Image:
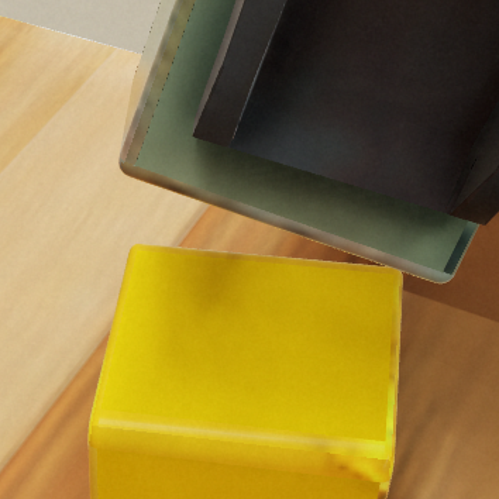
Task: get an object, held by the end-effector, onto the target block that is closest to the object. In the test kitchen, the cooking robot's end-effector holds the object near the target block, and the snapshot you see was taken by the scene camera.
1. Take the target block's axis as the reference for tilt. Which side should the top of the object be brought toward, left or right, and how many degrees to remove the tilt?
Left, 17°
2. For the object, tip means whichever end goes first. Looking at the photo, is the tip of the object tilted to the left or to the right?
To the left.
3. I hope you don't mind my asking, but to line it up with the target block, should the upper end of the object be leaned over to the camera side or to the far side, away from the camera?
Camera side
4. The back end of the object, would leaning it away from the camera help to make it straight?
No
